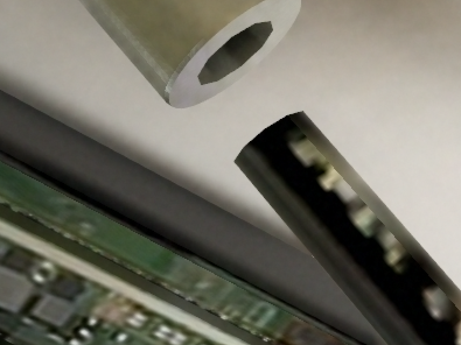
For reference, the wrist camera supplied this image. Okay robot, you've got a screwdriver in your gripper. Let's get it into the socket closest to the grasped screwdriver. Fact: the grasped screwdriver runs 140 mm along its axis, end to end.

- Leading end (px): (269, 136)
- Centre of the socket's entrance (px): (236, 52)
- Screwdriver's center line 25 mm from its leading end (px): (411, 301)
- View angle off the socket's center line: 73°
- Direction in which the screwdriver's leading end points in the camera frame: [-0.66, -0.75, 0.09]
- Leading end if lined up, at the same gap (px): (295, 119)
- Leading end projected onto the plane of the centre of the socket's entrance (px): (208, 66)
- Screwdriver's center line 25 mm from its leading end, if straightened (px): (412, 301)
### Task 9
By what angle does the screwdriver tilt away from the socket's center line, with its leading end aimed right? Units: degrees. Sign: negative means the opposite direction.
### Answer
0
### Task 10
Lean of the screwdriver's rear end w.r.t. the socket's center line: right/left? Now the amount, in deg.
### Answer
0°
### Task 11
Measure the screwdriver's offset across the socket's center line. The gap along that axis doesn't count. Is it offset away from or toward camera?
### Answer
Toward
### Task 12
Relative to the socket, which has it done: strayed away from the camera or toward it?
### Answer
toward
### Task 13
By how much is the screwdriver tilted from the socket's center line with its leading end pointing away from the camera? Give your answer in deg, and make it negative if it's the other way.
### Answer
-1
